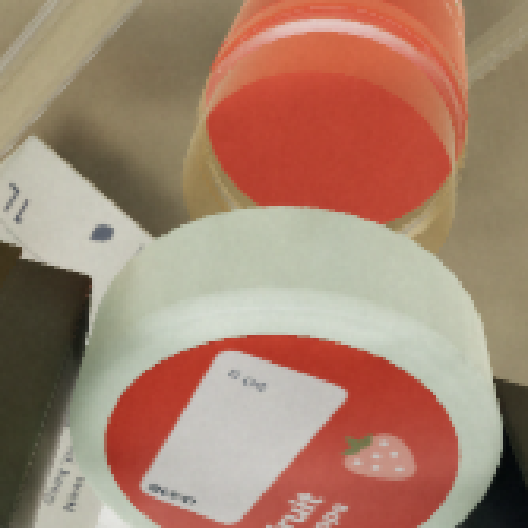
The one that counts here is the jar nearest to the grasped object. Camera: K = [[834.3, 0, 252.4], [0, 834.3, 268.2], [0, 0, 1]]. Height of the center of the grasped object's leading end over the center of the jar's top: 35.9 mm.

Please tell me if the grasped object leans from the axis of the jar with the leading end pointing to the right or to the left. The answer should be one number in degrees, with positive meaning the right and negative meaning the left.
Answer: -6

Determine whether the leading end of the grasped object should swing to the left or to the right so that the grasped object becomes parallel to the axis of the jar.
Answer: right
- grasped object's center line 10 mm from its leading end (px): [283, 417]
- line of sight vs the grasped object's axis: 45°
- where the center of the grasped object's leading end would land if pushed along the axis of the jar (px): [314, 220]
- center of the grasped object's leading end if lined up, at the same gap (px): [287, 340]
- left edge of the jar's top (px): [180, 173]
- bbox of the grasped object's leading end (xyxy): [93, 204, 484, 482]
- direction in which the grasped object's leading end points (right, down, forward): [0.06, -0.63, 0.78]
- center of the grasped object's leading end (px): [285, 363]
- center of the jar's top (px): [315, 199]

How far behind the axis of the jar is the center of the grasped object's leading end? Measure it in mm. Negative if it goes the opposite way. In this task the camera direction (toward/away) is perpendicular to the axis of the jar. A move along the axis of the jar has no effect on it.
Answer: 4

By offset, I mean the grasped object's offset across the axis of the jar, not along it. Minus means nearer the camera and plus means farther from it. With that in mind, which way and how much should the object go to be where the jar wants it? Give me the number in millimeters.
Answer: -4 mm
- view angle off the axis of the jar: 34°
